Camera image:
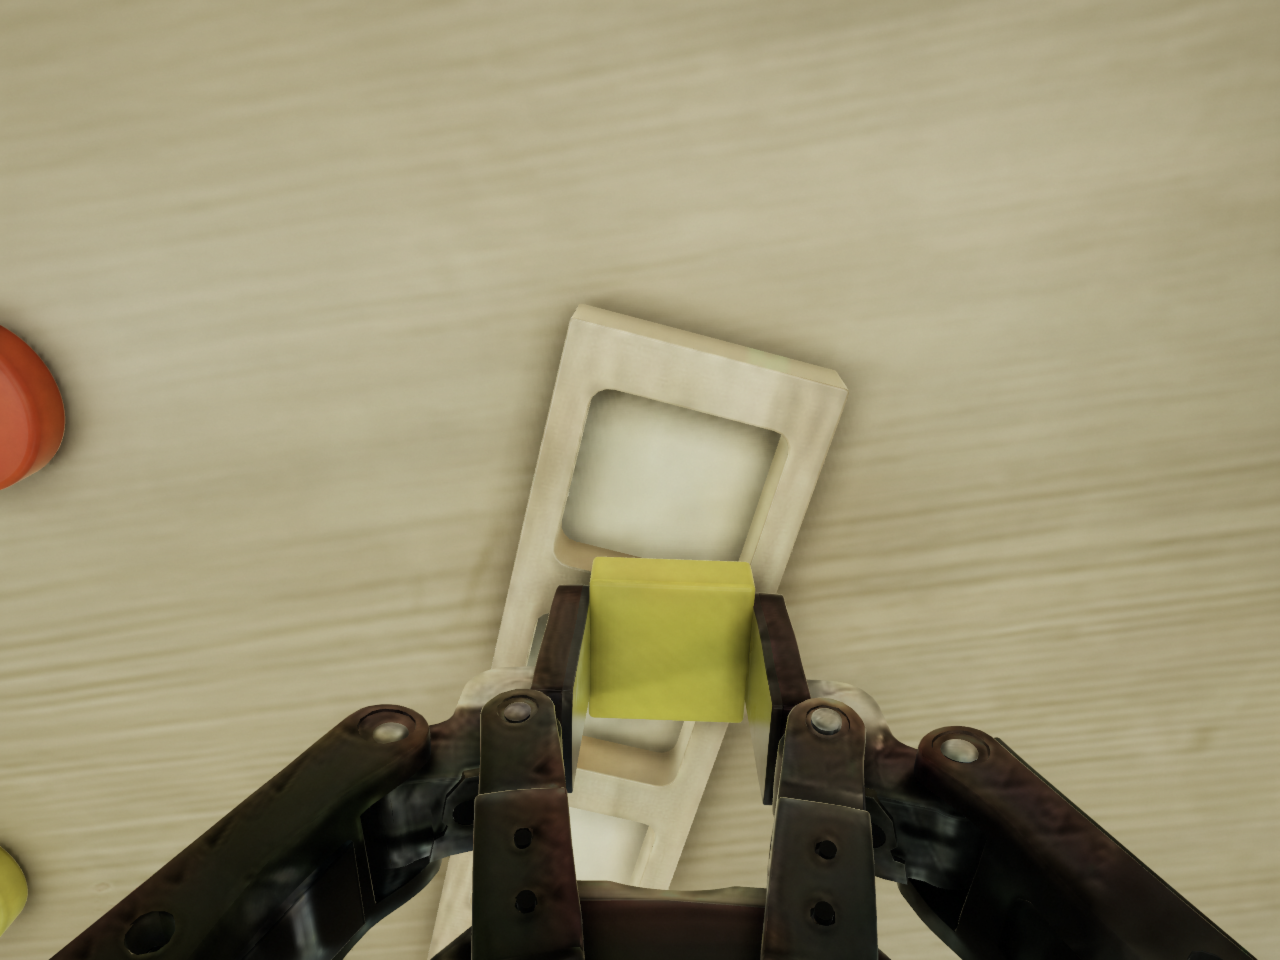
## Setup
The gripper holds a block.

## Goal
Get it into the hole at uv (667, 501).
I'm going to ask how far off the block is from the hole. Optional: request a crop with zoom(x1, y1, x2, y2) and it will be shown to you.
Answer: zoom(320, 260, 980, 920)
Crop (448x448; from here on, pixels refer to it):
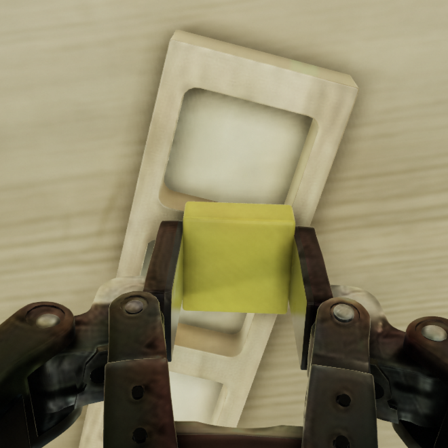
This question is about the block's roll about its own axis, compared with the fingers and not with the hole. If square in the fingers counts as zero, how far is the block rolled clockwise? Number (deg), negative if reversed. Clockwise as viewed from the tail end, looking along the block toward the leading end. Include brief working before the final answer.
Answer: Across its leading end, its midline runs from (185, 246) to (288, 250)
Square in the fingers, that would run from (185, 246) to (288, 249)
So it's rolled about 1° clockwise
Answer: 1
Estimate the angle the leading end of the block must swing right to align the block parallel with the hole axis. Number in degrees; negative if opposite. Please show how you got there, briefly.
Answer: Leading end at (236, 248)
10 mm back along its center line: (236, 266)
If it were straight, that would be at (236, 266)
The difference has a component of 0.5 px right
At about 3.46 px/mm, that's 0.5 / 3.46 = 0.1 mm
Its tail end leans asin(0.1 / 10) = 1° that way, so its leading end points left
Answer: 1
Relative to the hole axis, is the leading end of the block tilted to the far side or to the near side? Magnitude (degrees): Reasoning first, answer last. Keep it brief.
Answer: If it were straight, the block would be seen about 32° from end-on
It's seen about 32° from end-on
Its tail end leans 32 - 32 = 0°
Answer: 0 degrees
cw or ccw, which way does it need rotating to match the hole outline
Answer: cw
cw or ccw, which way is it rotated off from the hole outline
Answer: ccw
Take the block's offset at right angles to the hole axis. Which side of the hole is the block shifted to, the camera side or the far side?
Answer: The far side, 26.7 mm.
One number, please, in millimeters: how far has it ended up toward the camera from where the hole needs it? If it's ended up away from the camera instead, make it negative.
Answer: -26.7 mm
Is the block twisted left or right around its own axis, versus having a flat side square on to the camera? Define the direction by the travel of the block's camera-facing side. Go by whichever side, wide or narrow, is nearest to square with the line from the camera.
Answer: right
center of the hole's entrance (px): (236, 164)
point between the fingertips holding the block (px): (236, 250)
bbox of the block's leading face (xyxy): [184, 199, 292, 293]
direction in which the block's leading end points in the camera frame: [0.02, -0.38, 0.92]
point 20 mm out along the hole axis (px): (235, 195)
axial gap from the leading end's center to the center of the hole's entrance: 3.2 mm
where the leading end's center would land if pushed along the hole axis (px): (236, 242)
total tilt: 1 degree
